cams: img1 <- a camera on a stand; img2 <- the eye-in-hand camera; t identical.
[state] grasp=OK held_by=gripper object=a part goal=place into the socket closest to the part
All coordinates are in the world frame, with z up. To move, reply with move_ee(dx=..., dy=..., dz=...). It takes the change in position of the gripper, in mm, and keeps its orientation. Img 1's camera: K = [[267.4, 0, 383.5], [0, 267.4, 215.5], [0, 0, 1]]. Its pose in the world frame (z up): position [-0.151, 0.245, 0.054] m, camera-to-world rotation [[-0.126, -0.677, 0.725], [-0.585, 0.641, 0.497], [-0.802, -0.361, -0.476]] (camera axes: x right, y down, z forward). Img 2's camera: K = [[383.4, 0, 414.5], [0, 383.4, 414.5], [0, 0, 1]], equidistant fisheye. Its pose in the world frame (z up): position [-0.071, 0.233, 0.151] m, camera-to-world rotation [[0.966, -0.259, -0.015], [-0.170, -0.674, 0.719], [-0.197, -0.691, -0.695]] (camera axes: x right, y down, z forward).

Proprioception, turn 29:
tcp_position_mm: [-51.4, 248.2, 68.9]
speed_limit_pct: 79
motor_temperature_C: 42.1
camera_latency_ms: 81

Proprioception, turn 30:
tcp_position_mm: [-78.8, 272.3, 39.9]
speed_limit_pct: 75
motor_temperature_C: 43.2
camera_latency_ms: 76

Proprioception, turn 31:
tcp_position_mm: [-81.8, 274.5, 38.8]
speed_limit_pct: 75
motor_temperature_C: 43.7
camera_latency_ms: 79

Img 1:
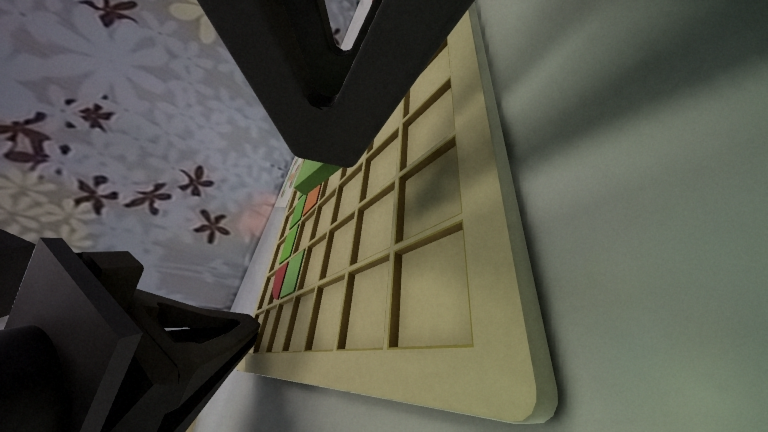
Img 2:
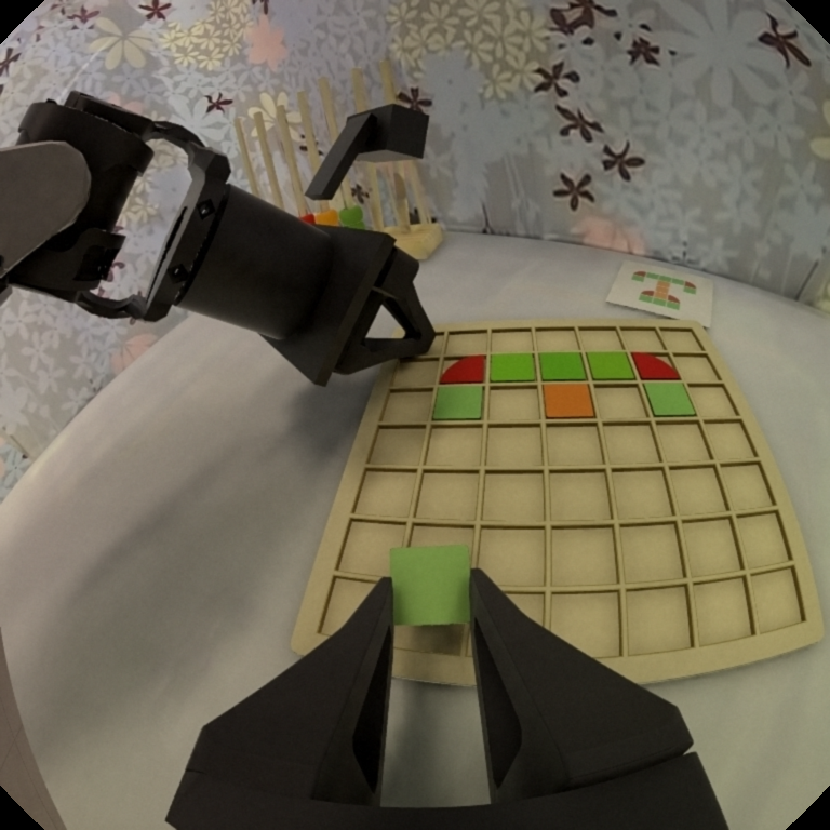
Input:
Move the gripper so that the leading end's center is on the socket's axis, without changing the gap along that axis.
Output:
move_ee(dx=-6.1, dy=-2.8, dz=0.0)
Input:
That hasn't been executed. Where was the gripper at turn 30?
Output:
[-78.8, 272.3, 39.9]
